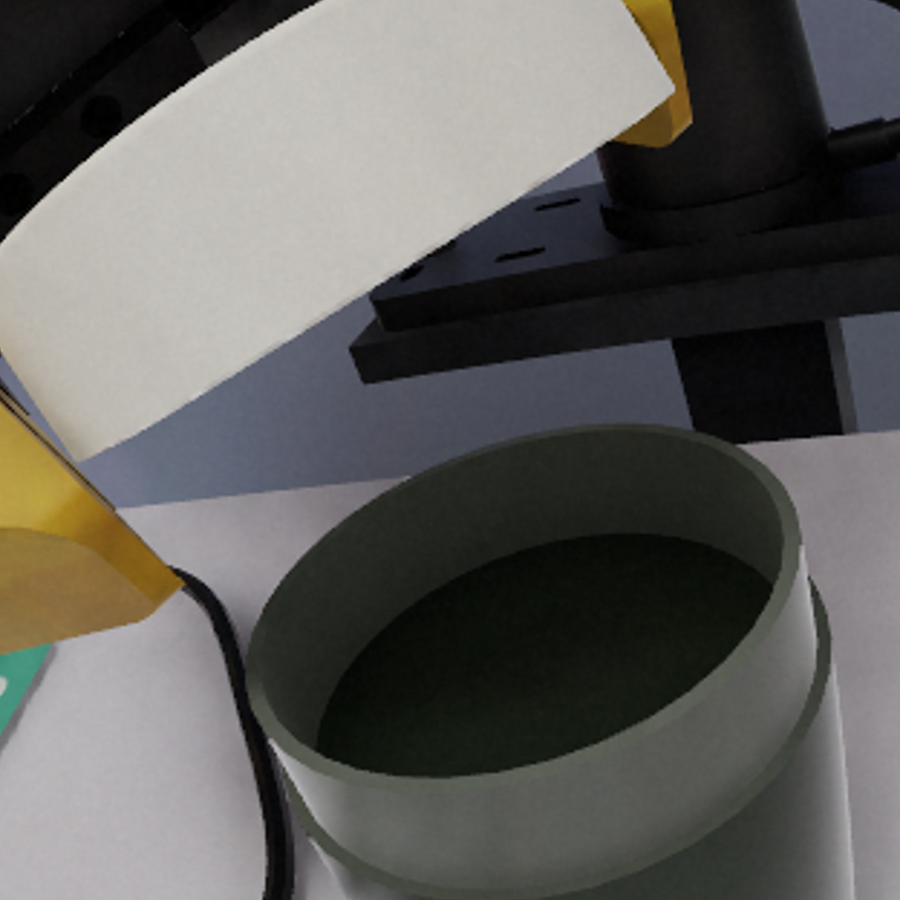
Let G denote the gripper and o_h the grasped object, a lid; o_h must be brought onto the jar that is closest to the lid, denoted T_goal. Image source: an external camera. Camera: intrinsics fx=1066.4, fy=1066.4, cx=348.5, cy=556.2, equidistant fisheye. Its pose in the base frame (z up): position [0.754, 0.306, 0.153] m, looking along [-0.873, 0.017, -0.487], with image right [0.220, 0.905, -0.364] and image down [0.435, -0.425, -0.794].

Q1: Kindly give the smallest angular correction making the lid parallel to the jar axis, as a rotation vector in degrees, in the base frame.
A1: [-9, 15, 0]

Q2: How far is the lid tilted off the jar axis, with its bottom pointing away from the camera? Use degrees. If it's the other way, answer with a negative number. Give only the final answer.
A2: -13

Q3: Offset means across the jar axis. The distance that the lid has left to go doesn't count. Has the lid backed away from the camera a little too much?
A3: Yes

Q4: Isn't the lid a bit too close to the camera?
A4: No

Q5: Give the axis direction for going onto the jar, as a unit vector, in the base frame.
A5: [0.00, 0.00, -1.00]

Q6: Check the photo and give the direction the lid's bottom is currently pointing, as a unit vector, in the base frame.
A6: [0.25, 0.15, -0.96]
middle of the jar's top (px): (510, 574)
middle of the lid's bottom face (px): (372, 269)
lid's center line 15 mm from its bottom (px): (268, 110)
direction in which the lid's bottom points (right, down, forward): [0.54, 0.81, 0.25]
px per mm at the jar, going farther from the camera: 6.6
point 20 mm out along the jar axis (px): (432, 363)
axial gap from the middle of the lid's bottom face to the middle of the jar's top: 27 mm
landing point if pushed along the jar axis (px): (478, 542)
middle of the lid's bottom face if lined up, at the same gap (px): (401, 284)
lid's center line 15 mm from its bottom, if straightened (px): (299, 93)
